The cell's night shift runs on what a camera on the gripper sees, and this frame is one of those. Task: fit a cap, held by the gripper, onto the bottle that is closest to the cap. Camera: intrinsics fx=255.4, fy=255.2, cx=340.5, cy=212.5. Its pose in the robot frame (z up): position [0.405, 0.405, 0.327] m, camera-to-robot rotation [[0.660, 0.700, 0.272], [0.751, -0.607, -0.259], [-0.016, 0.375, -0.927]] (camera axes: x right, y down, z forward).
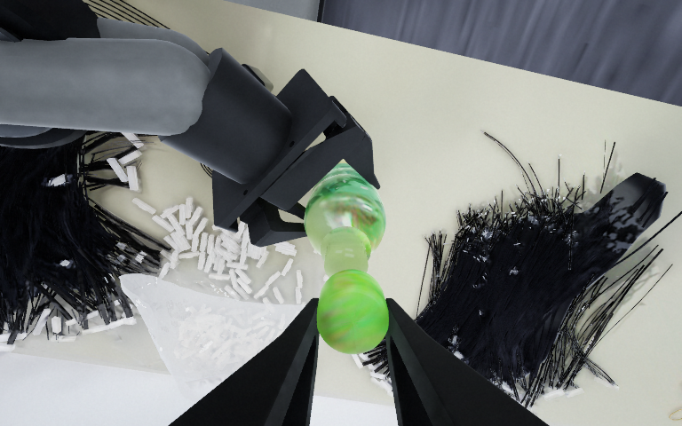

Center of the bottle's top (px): [346, 266]
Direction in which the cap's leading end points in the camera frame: [0.02, -0.12, 0.99]
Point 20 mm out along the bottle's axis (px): [346, 290]
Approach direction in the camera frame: [0.02, -0.38, 0.93]
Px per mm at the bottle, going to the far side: 1.5
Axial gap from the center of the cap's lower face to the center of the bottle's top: 22.9 mm
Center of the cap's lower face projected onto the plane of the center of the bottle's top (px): [350, 270]
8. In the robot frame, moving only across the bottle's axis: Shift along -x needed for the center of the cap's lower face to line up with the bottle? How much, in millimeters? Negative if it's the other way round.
3.8
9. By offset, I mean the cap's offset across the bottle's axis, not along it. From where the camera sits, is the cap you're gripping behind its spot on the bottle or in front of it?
Behind
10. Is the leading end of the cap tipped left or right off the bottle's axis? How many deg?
0°
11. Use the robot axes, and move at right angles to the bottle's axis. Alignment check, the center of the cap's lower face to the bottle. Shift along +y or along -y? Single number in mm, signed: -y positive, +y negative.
0.0
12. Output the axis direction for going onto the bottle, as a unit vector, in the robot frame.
[0.00, 0.00, -1.00]
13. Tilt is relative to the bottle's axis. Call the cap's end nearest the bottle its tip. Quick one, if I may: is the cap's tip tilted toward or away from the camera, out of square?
Away
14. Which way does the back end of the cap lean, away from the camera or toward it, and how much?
Toward the camera, 15 degrees.
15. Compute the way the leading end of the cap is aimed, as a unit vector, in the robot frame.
[0.20, -0.17, -0.96]
